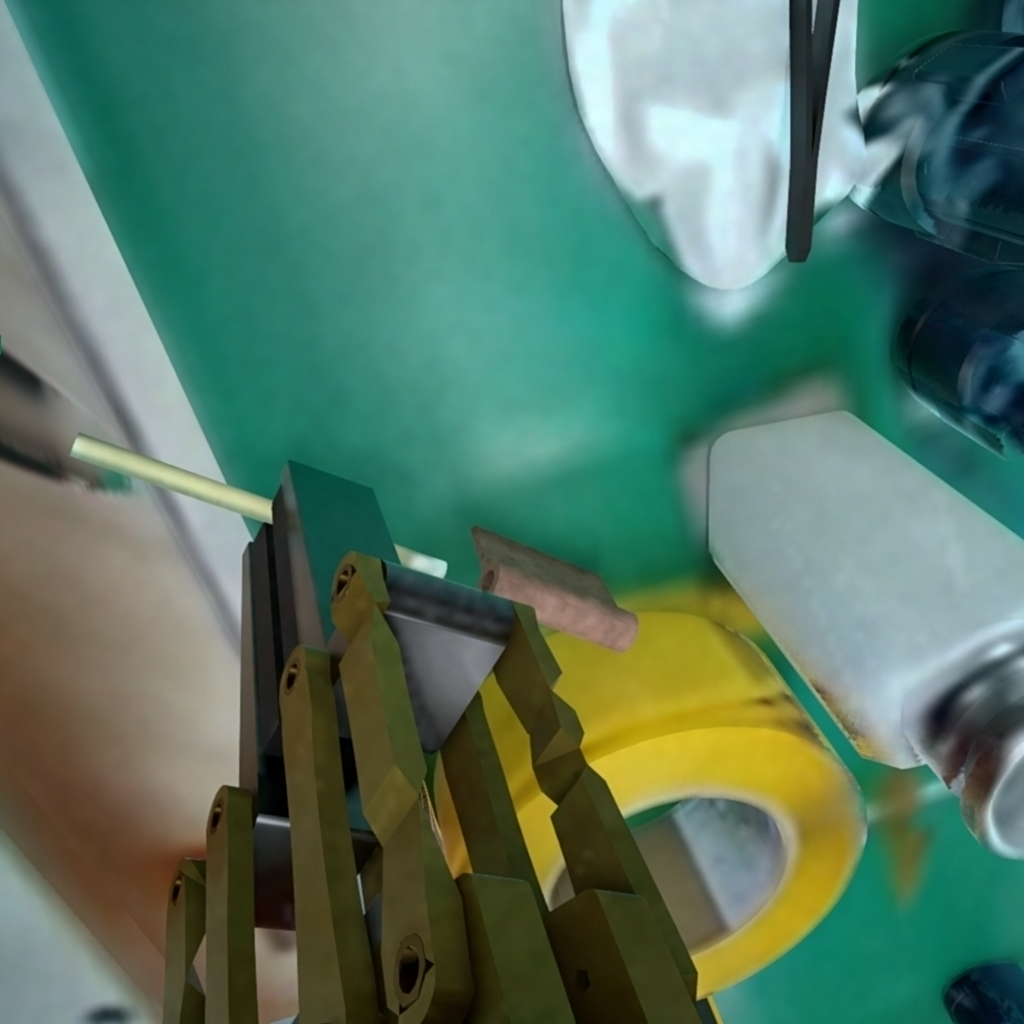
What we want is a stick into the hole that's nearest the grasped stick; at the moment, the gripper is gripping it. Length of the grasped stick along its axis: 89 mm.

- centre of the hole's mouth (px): (488, 580)
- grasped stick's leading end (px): (442, 571)
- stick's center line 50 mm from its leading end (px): (250, 505)
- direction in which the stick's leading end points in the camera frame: [0.85, 0.33, 0.41]
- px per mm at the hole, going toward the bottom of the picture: 3.8
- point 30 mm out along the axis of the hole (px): (385, 542)
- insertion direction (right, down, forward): [0.84, 0.35, 0.41]
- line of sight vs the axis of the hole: 66°
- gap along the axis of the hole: 14 mm
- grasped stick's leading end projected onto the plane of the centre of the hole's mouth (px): (489, 589)
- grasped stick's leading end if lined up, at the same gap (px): (441, 563)
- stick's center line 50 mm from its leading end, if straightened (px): (251, 501)
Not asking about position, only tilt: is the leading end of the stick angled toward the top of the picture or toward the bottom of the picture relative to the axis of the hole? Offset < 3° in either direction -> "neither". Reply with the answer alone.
neither
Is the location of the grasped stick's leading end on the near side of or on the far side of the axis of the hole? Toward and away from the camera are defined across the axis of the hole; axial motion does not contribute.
near side
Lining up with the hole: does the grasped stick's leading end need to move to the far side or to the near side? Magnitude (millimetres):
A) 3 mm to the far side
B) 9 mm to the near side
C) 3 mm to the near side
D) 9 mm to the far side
A
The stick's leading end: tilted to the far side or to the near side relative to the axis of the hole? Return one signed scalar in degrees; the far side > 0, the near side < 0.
0
